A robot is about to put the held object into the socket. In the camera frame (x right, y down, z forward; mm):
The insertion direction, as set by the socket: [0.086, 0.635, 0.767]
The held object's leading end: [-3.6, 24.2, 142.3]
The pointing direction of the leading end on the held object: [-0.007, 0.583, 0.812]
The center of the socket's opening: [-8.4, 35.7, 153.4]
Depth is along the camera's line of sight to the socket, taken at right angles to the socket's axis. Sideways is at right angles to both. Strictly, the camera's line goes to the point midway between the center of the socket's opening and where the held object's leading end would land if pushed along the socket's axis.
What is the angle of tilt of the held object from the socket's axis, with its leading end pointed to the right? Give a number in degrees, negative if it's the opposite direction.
-4
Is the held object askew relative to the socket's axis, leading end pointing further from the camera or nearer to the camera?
further
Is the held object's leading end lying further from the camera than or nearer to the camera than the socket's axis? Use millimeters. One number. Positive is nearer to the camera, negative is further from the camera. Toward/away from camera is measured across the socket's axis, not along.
-0.3
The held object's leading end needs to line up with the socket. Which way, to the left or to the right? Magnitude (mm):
6.3 mm left
